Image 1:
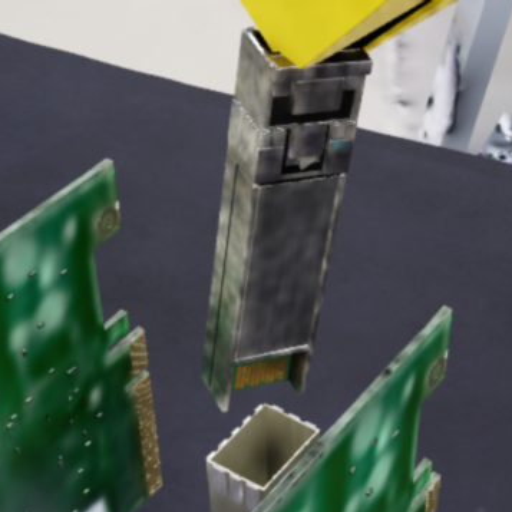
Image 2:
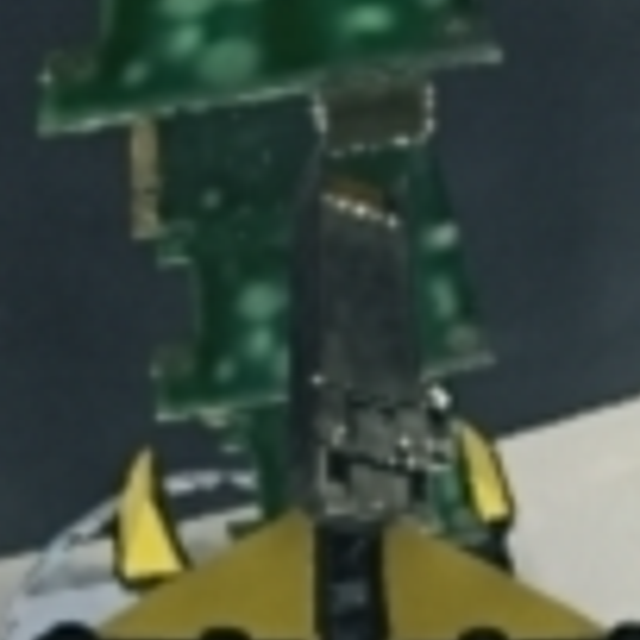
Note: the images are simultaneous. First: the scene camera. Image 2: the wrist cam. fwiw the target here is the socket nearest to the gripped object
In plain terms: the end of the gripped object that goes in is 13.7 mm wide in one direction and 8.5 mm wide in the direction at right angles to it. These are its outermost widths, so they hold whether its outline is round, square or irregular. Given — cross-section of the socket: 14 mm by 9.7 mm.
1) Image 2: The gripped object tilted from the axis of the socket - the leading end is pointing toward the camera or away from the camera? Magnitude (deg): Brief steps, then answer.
If it were straight, the gripped object would be seen about 47° from end-on
It's seen about 42° from end-on
Its back end leans 47 - 42 = 5° toward the camera, so its leading end points away from the camera
Final answer: Away, 5°
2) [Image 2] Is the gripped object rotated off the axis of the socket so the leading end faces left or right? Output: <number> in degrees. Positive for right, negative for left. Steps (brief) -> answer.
Leading end at x=350, y=177
50 mm back along its center line: x=359, y=494
If it were straight, that would be at x=418, y=506
The difference has a component of 53.1 px left
At about 9.34 px/mm, that's 53.1 / 9.34 = 5.7 mm
Its back end leans asin(5.7 / 50) = 7° that way, so its leading end points right
Final answer: 7
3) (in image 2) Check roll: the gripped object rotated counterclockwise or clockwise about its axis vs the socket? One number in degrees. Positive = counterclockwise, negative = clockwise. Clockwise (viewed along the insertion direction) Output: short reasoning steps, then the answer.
Across its leading end, its midline runs from x=304, y=161 to x=395, y=191
Matched to the socket, that would run from x=300, y=181 to x=400, y=172
So it's rolled about 30° clockwise
Final answer: -30
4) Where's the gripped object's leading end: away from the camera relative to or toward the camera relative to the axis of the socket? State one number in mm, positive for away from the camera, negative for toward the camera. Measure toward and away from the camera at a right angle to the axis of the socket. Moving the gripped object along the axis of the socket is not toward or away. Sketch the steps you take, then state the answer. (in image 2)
Image 2: leading end at x=350, y=177, socket at x=376, y=118
Image 1: leading end at x=252, y=389, socket at x=264, y=445
Let g be the gap along the axis, d the offset away from image 2's camera, and s the offset to the right in image 2
s ≈ -5.2 mm
In image 2 it looks 6.9 mm out along the axis: 0.7 g + 0.71 d + 0.02 s = 6.9
In image 1 it looks -1.5 mm across the axis (right is positive): -0.84 d - 0.54 s = -1.5
Solving: g = 4.8 mm, d = 5.1 mm
Final answer: 5.1
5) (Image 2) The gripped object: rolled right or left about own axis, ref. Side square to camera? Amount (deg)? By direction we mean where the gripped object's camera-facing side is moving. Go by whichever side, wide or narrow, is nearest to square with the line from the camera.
Right, 26°
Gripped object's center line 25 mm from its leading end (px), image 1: x=273, y=254
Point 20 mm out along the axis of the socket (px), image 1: x=261, y=346
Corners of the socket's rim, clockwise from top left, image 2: x=321, y=101, x=425, y=84, x=428, y=135, x=329, y=151
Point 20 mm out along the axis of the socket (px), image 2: x=402, y=229
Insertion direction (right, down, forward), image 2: [-0.17, -0.69, 0.70]
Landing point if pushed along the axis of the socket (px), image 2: x=345, y=152
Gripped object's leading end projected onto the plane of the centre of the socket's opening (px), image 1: x=253, y=411
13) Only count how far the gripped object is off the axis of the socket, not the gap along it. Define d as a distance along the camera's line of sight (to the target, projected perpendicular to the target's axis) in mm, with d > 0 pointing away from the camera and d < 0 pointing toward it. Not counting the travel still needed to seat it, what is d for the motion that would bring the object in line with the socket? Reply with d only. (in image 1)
-7.1
